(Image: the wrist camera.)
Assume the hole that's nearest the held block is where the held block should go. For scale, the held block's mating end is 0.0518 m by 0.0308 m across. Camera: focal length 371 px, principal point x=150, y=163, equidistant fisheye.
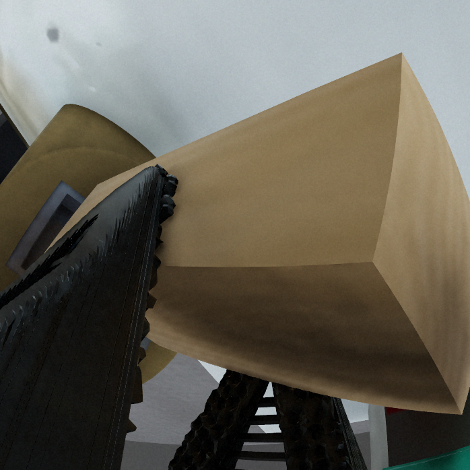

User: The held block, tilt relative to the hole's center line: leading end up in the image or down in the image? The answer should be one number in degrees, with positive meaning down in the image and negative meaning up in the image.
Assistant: -5

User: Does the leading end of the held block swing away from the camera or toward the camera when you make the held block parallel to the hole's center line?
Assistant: Toward

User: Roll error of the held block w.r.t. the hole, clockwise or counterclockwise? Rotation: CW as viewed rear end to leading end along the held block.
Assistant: Clockwise

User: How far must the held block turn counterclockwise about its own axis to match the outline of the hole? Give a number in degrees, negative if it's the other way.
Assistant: 4

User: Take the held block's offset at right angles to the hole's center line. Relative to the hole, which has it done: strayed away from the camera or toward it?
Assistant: away

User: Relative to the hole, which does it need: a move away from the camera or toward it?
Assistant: toward

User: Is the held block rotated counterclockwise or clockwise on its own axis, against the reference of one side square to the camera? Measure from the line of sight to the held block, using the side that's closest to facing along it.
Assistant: Clockwise
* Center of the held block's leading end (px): x=128, y=269
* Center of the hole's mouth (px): x=103, y=270
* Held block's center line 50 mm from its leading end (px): x=232, y=274
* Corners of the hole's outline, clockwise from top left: x=67, y=192, x=172, y=271, x=139, y=342, x=18, y=266
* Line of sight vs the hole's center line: 27°
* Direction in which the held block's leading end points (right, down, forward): [-0.50, 0.21, 0.84]
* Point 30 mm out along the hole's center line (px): x=149, y=264
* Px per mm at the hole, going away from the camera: 2.5
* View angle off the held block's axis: 27°
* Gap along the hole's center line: 14.6 mm
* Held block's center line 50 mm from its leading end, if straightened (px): x=241, y=252
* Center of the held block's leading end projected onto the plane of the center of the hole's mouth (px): x=107, y=271
